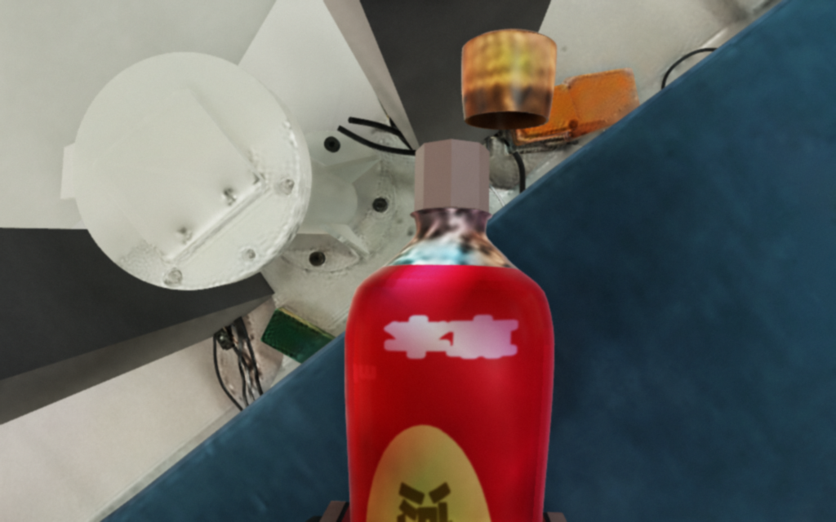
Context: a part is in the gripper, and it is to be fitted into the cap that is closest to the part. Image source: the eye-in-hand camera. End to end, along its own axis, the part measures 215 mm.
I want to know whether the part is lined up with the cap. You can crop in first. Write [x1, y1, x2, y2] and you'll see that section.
[290, 70, 640, 420]
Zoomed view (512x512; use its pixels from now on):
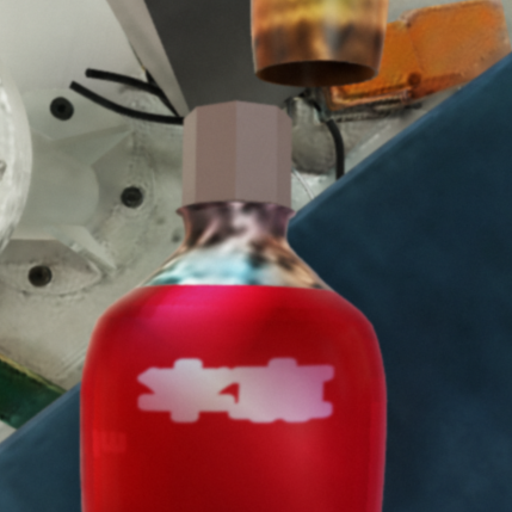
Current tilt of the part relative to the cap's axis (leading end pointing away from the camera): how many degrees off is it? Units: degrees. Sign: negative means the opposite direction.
8
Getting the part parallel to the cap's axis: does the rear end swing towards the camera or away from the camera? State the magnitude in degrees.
away, 8°
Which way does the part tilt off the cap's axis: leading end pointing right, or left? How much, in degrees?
left, 1°
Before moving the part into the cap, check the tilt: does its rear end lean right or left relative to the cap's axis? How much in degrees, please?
right, 1°
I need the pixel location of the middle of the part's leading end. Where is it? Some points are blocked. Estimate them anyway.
(237, 118)
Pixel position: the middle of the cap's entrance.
(316, 74)
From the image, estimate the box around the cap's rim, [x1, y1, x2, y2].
[259, 60, 375, 86]
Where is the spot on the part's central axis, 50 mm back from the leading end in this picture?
(233, 335)
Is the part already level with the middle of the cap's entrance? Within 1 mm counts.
no
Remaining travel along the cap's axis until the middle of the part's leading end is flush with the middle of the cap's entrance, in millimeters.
10.0 mm
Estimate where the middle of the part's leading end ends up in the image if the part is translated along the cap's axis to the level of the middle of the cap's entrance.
(238, 74)
